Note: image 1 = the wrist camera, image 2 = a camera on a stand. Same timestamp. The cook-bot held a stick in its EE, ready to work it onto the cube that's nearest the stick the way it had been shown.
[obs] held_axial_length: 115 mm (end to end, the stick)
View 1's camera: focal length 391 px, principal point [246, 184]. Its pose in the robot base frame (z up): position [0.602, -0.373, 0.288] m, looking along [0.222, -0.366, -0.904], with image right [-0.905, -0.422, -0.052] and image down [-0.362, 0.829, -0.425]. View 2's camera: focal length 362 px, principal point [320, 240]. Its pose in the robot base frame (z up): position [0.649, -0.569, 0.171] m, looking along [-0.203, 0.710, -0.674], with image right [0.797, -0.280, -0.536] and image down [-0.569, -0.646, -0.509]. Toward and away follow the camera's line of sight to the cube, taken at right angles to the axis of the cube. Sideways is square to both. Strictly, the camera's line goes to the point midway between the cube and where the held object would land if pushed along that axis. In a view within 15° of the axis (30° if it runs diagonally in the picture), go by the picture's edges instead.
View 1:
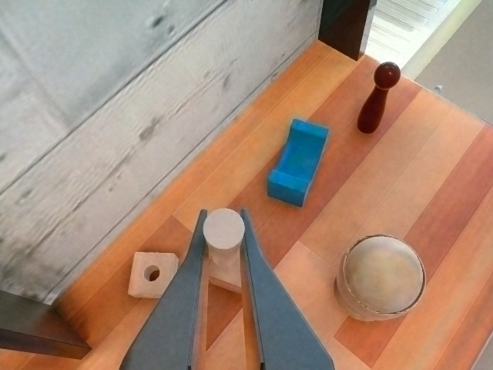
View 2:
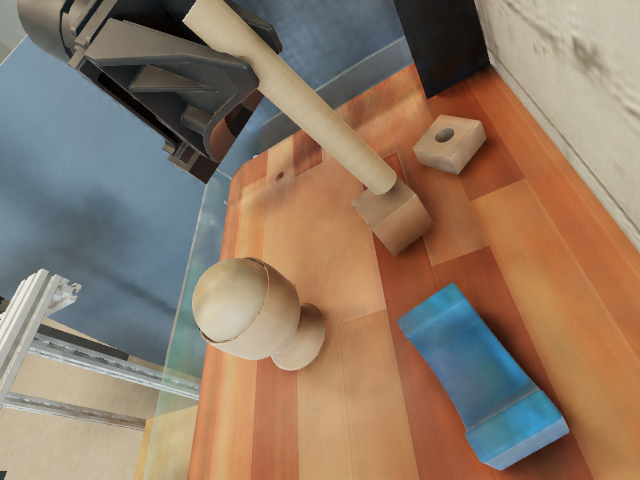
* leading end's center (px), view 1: [224, 255]
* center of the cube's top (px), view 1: [233, 261]
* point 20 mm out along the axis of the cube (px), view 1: [230, 253]
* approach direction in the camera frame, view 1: [0.05, 0.43, 0.90]
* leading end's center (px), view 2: [384, 182]
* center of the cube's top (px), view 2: [381, 198]
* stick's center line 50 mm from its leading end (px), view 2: [320, 120]
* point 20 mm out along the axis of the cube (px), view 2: [364, 175]
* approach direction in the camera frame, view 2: [0.54, 0.51, 0.67]
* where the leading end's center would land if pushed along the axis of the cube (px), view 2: [390, 191]
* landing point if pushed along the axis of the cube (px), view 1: [225, 258]
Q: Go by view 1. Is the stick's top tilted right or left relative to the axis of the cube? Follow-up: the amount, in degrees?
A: right, 2°
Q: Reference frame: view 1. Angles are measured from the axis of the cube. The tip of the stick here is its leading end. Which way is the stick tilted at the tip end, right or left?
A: Left
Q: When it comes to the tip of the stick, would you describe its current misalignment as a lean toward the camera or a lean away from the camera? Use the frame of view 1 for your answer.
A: Away
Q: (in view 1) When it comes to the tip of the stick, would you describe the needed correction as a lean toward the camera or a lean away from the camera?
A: Toward
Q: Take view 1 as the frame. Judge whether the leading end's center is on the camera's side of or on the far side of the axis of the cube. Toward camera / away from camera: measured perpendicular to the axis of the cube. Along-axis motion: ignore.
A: far side
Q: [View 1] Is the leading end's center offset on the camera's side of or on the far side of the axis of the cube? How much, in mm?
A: far side, 4 mm
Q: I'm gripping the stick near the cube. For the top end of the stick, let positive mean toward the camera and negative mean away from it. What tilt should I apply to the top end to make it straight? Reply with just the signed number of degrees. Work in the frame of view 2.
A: 6
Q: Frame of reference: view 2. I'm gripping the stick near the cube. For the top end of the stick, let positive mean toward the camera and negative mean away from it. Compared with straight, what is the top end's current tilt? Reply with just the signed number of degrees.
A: -6
